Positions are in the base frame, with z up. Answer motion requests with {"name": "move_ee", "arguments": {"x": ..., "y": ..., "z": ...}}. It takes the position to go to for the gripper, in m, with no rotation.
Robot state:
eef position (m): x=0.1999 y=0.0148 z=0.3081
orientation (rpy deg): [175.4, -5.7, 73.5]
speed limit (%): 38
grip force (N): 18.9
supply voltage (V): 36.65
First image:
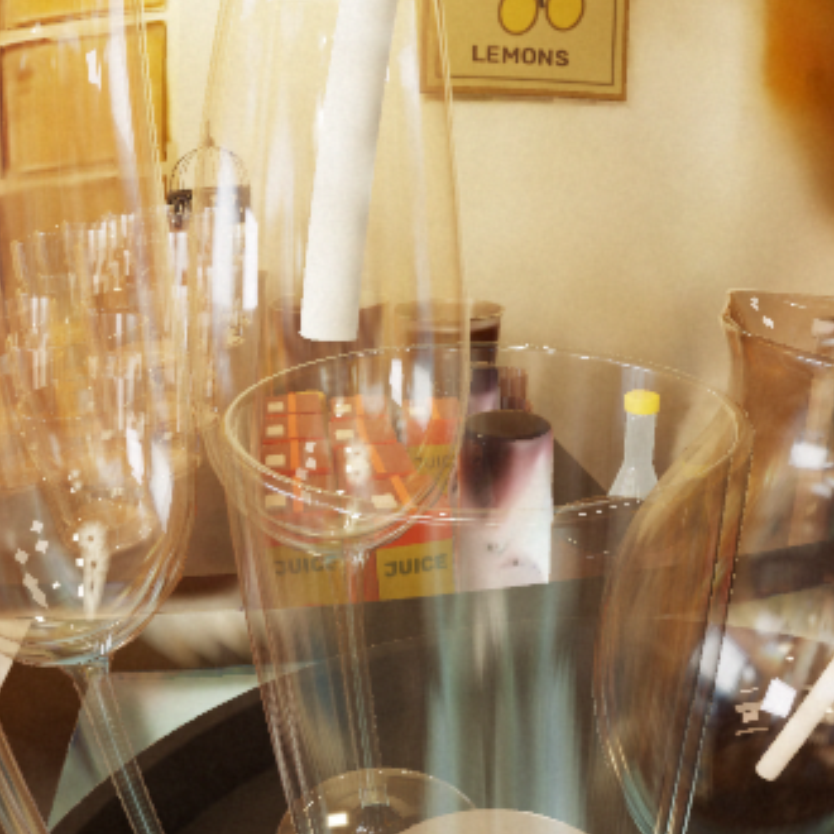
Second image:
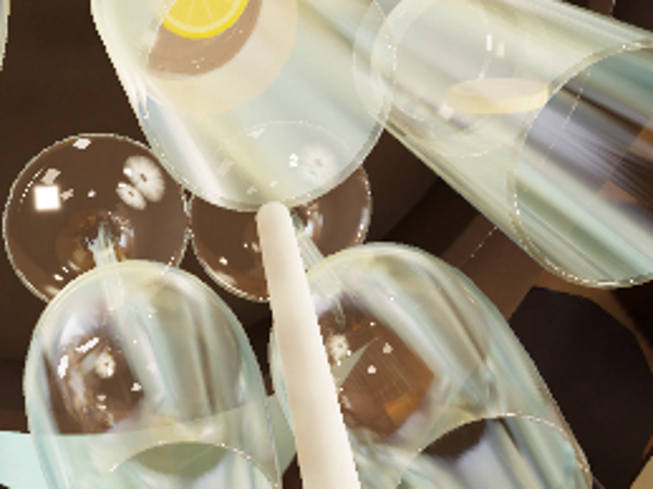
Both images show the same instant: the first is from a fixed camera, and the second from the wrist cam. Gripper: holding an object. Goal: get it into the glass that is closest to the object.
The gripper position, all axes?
x=0.1999 y=0.0148 z=0.3081
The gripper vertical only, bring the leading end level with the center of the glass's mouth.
{"name": "move_ee", "arguments": {"x": 0.1999, "y": 0.0148, "z": 0.3052}}
